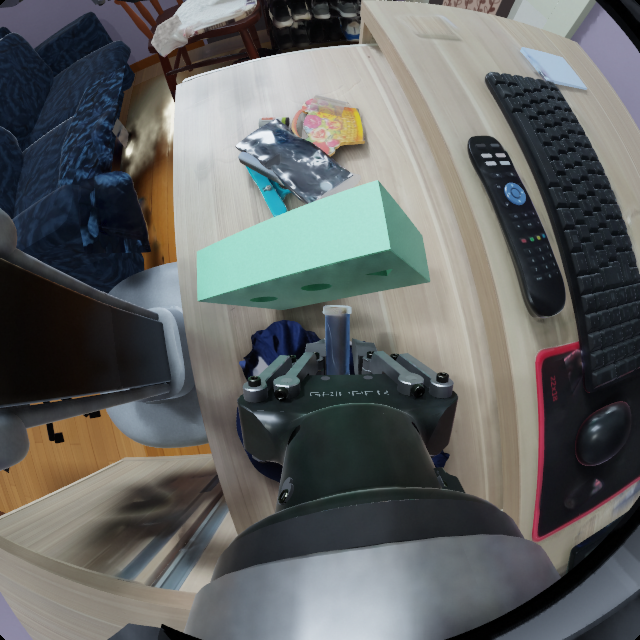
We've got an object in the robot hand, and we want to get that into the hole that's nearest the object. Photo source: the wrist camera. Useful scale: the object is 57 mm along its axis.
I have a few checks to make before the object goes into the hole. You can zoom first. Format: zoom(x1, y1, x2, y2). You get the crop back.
zoom(240, 240, 410, 410)
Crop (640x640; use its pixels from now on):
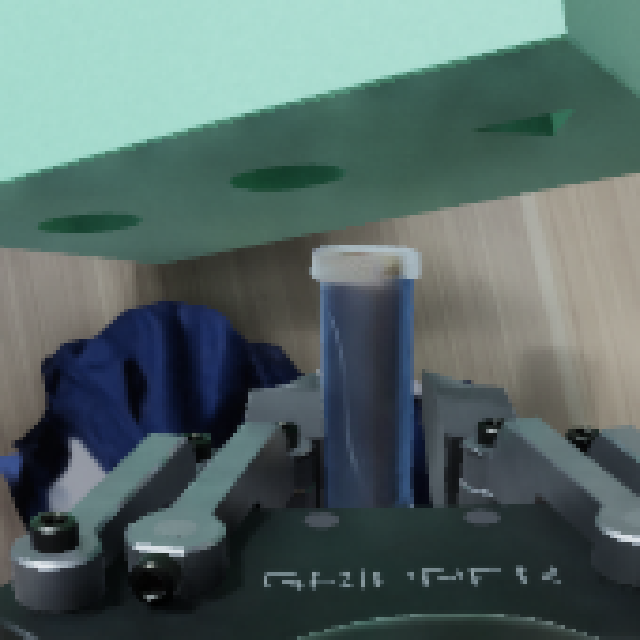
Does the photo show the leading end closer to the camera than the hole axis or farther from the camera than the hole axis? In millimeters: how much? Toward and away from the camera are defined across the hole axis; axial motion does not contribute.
Hard to tell from this view: probably between 13.0 mm closer and 2.0 mm farther. A closer look or another angle would help.
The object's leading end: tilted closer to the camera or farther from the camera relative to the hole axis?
Closer
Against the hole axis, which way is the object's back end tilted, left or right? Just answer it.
Left
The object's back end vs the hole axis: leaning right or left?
Left
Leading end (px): x=365, y=248
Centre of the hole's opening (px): x=287, y=178
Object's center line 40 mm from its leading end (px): x=361, y=452
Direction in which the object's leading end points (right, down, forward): [0.01, -0.99, -0.11]
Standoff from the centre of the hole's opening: 16.3 mm
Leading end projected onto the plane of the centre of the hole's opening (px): x=356, y=165
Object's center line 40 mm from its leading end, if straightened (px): x=387, y=457
